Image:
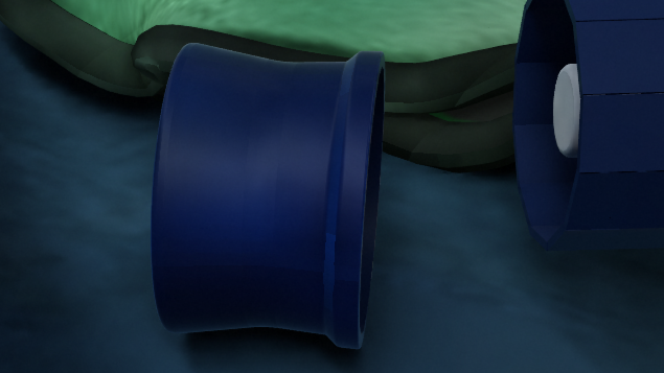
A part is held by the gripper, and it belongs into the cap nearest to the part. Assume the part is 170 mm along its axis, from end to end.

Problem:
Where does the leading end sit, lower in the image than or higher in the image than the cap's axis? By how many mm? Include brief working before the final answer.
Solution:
Leading end at (543, 112), cap at (372, 201)
Gap along the axis ≈ 24.8 mm
Pushed straight in, it lands at (377, 103)
Its miss has a component of 98.7 px up in the image
Scale that way ≈ 6.39 px/mm
Offset = 98.7 / 6.39 = 15.4 mm
Final answer: higher, 15.4 mm

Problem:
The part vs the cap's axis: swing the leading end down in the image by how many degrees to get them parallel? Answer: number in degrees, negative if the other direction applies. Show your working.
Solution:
Leading end at (543, 112)
10 mm back along its center line: (610, 110)
If it were straight, that would be at (612, 115)
The difference has a component of 5.9 px up in the image
At about 6.75 px/mm, that's 5.9 / 6.75 = 0.9 mm
Its rear end leans asin(0.9 / 10) = 5° that way, so its leading end points down in the image
Final answer: -5

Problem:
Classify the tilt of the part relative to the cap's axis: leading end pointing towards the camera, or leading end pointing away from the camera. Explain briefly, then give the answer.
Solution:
Leading end at (543, 112)
10 mm back along its center line: (610, 110)
If it were straight, that would be at (612, 115)
The difference has a component of 1.4 px away from the camera
At about 0.78 px/mm, that's 1.4 / 0.78 = 1.8 mm
Its rear end leans asin(1.8 / 10) = 10° that way, so its leading end points towards the camera
Final answer: towards
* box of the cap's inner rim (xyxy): [359, 67, 384, 334]
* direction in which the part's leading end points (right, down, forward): [-1.00, 0.02, 0.02]
